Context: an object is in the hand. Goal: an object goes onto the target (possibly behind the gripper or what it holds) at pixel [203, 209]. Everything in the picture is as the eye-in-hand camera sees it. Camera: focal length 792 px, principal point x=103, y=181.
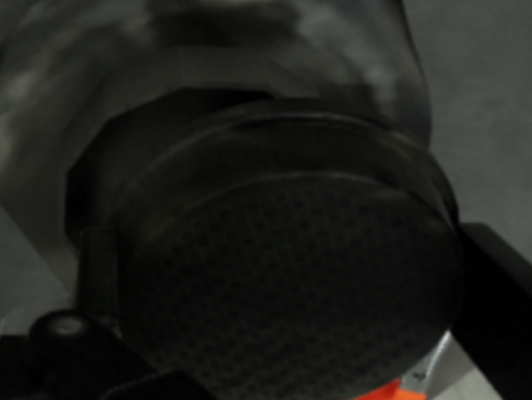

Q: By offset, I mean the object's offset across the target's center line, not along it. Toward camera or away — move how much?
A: 10.1 mm toward the camera.
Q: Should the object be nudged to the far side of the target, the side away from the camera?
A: No
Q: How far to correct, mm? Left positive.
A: 12.5 mm
